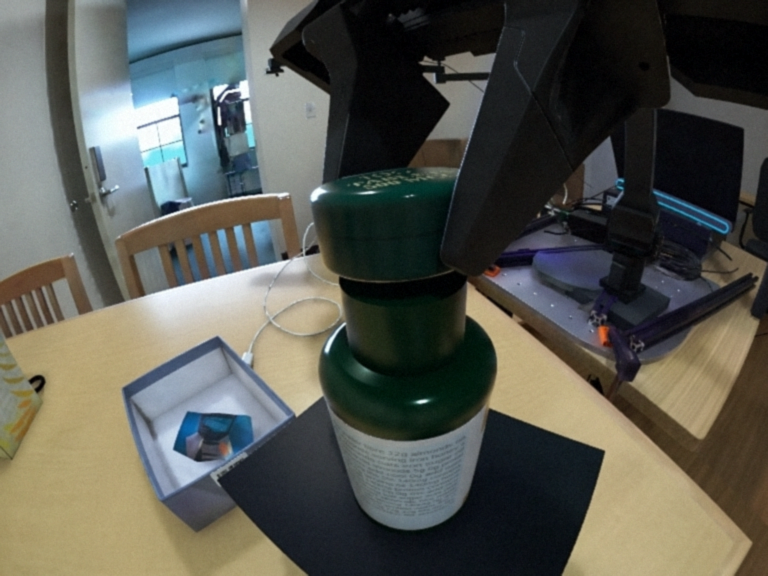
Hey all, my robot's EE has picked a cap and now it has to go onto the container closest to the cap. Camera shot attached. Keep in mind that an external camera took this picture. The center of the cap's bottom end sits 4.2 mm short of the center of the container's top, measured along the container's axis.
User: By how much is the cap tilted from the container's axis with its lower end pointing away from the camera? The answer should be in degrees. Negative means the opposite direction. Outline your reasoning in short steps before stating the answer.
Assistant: If it were straight, the cap would be seen about 68° from end-on
It's seen about 71° from end-on
Its top leans 71 - 68 = 3° further from the camera, so its lower end points nearer to the camera
=> -3

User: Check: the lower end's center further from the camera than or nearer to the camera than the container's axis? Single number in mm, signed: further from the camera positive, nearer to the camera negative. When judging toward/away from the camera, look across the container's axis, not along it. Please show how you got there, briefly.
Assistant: Lower end at (401, 249), container at (402, 272)
Gap along the axis ≈ 4.2 mm
Pushed straight on, it lands at (402, 264)
Its miss has a component of 8.4 px further from the camera
Scale that way ≈ 1.75 px/mm
Offset = 8.4 / 1.75 = 4.8 mm
=> 4.8

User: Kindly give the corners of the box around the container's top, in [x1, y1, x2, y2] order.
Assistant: [338, 248, 467, 307]

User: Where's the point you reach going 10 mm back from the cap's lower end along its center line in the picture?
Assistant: (397, 209)

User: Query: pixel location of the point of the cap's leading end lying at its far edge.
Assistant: (400, 227)

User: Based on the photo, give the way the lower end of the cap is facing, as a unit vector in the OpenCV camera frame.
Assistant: [0.12, 0.90, 0.43]

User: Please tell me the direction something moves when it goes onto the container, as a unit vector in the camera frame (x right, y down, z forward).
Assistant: [0.07, 0.87, 0.48]

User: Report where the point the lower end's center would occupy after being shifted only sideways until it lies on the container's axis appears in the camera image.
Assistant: (402, 256)
